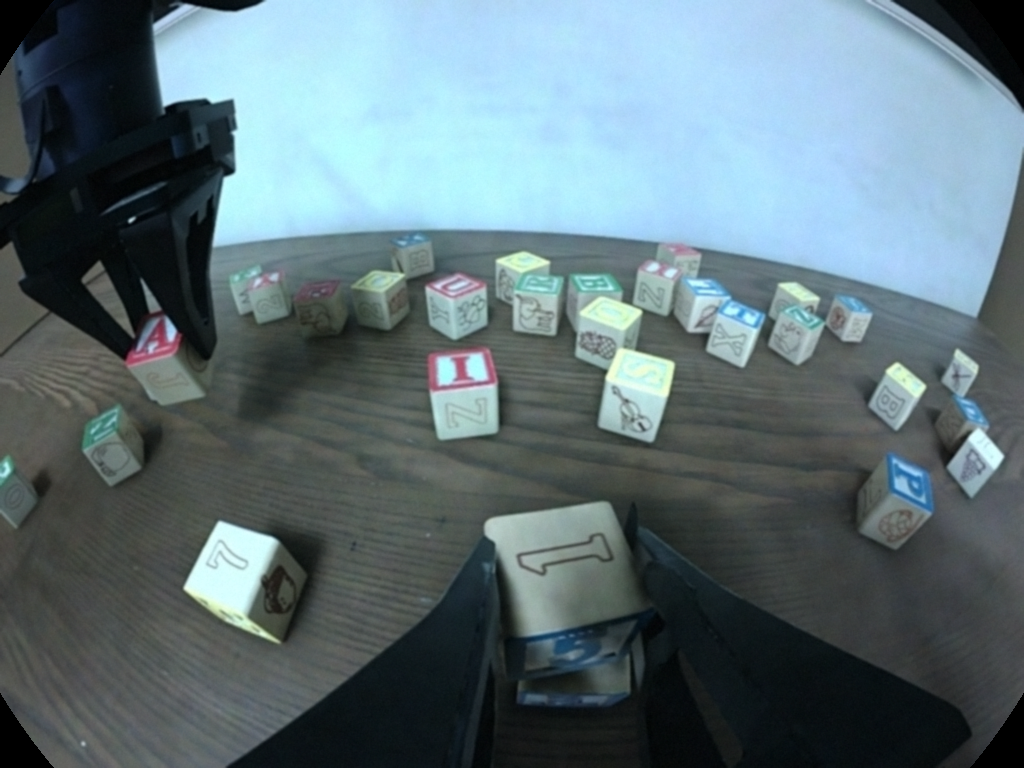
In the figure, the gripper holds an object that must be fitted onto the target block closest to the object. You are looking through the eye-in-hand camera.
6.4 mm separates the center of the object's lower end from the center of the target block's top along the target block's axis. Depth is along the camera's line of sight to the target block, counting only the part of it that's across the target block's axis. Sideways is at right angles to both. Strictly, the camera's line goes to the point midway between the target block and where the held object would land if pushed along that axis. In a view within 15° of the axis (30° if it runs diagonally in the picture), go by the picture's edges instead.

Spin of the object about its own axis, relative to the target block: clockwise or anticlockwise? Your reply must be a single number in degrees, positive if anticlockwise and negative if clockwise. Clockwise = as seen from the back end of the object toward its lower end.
14.6
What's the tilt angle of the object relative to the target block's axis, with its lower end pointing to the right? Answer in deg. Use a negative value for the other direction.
2.9
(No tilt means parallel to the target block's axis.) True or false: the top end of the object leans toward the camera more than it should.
False
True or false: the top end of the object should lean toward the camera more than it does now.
True
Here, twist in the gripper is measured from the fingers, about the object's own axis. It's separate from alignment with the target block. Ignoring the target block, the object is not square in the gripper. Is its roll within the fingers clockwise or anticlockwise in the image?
Anticlockwise
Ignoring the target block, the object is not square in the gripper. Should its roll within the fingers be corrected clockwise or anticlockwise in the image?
Clockwise
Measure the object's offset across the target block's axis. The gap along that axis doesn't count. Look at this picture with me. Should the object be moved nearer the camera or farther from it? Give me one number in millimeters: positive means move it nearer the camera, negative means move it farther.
+1.4 mm
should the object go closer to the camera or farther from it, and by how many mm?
closer to the camera, 1.4 mm
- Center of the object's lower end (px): (554, 621)
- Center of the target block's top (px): (577, 642)
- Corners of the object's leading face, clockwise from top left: (490, 582), (593, 566), (625, 658), (507, 683)
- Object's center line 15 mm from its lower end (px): (560, 595)
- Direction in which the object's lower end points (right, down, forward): [0.00, 0.84, 0.54]
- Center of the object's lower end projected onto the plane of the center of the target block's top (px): (552, 628)
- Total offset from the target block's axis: 8.0 mm
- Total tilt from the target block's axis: 6.2°
